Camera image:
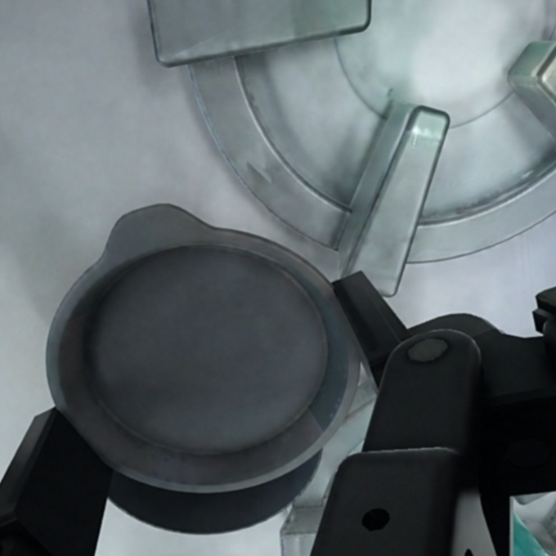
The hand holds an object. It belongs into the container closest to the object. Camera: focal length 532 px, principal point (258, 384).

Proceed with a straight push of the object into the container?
No. Tilt the object's rear end 2° towards the camera, pivoting on its leading end. Shift the object 29.1 mm away from the camera. Then guide it straight in.
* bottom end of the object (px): (207, 360)
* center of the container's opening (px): (205, 451)
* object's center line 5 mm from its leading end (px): (207, 372)
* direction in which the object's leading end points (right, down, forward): [-0.08, -0.56, 0.82]
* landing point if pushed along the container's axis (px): (207, 353)
